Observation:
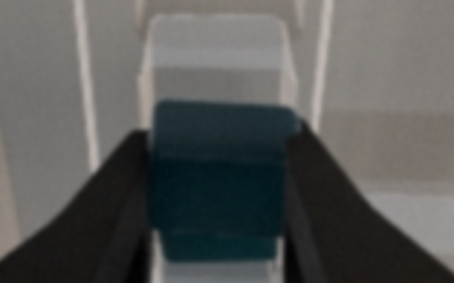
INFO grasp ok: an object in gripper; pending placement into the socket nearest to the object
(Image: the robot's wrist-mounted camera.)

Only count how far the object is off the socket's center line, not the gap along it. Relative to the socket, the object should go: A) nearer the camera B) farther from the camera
A

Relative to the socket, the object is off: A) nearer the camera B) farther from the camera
B

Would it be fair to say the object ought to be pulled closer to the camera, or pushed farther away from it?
pulled

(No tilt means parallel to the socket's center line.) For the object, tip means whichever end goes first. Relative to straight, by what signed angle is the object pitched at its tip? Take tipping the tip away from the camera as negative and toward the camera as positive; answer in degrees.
+2°

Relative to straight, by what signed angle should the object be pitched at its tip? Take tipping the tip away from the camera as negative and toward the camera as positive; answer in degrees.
-2°

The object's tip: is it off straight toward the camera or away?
Toward, by 2°.

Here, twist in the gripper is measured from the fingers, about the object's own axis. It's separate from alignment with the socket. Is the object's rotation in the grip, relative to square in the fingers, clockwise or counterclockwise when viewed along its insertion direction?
Clockwise

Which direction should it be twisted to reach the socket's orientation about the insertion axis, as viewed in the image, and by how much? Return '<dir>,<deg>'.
counterclockwise,4
